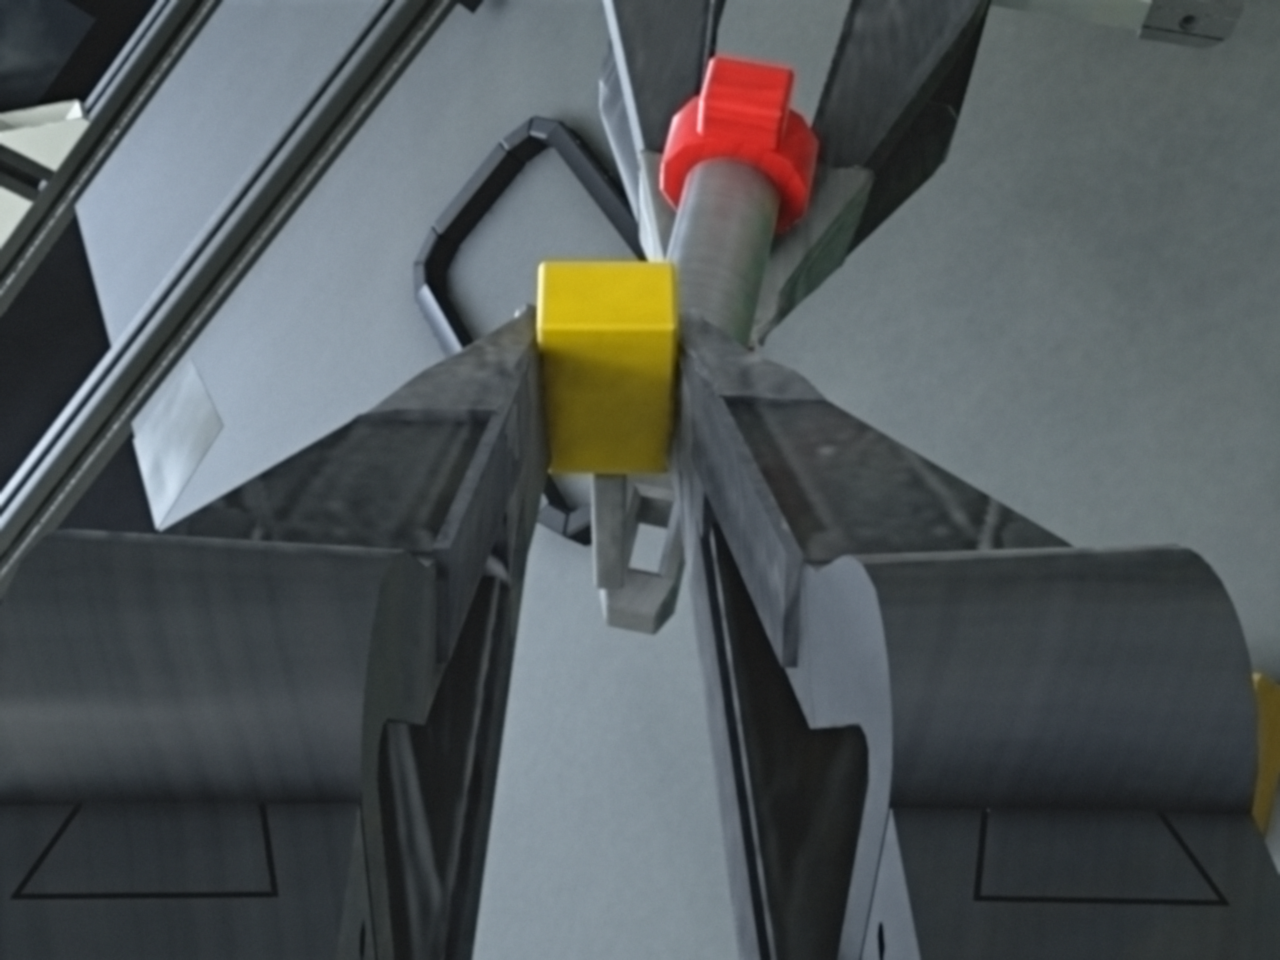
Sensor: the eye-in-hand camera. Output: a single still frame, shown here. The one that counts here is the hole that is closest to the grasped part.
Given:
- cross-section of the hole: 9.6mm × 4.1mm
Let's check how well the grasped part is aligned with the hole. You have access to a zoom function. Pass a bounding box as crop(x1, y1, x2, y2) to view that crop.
crop(510, 430, 830, 750)
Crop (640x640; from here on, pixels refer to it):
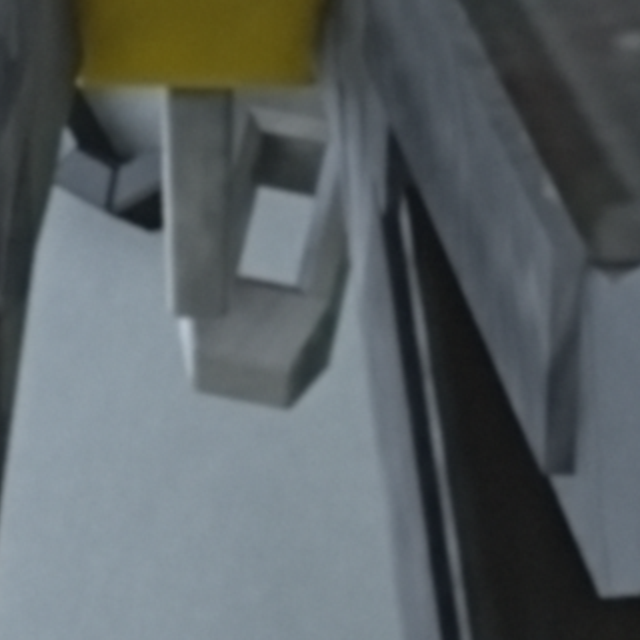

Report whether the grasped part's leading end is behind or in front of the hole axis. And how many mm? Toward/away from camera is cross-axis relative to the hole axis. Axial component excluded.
6.8 mm in front

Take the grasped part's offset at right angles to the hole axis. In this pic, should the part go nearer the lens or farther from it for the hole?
Farther
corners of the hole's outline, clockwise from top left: (257, 117), (334, 132), (299, 284), (220, 268)
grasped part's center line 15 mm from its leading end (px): (199, 144)

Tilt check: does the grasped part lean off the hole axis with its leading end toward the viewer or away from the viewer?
toward
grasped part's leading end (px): (200, 292)

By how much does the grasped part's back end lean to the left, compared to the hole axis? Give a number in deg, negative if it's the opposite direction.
0

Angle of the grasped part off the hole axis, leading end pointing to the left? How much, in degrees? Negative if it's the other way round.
0
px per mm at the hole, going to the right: 17.4
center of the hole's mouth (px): (278, 199)
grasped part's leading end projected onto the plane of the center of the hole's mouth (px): (200, 304)
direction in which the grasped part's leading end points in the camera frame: [-0.01, 0.56, 0.83]

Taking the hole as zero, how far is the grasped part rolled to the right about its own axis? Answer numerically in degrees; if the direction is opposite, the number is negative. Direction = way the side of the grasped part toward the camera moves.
+13

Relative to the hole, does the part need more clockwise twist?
Yes.
